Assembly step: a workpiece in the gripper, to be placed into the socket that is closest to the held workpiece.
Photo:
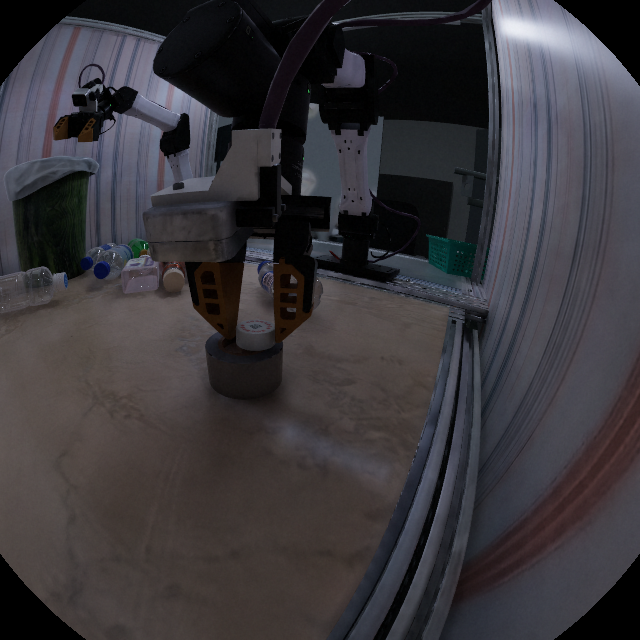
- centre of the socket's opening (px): (244,342)
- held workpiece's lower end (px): (255,341)
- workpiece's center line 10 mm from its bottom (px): (255,329)
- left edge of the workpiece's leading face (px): (236,342)
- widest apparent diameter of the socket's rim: 44 px
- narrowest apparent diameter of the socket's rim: 21 px
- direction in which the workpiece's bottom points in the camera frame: [-0.08, 0.93, 0.35]
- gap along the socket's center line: 0.5 mm
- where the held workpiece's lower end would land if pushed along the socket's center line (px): (255,342)
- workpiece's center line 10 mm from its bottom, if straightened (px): (255,329)
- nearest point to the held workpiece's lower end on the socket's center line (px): (243,341)
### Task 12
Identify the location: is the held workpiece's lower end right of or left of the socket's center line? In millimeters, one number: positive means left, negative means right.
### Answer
-9.2
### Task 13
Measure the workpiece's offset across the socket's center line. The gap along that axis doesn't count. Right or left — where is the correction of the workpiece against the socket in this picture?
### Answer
Left
